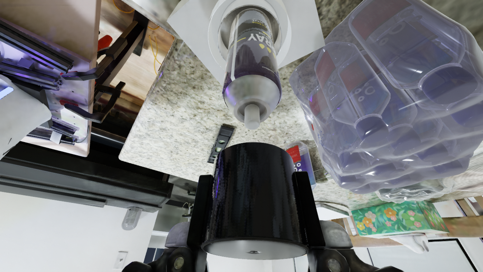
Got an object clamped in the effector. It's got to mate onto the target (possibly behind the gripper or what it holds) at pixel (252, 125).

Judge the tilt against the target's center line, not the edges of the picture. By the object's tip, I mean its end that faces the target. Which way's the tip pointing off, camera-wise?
Away from the camera.
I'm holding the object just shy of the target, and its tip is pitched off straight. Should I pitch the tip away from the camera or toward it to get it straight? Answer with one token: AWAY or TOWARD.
TOWARD
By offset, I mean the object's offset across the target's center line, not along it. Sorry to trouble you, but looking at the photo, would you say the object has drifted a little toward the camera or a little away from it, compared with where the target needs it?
away
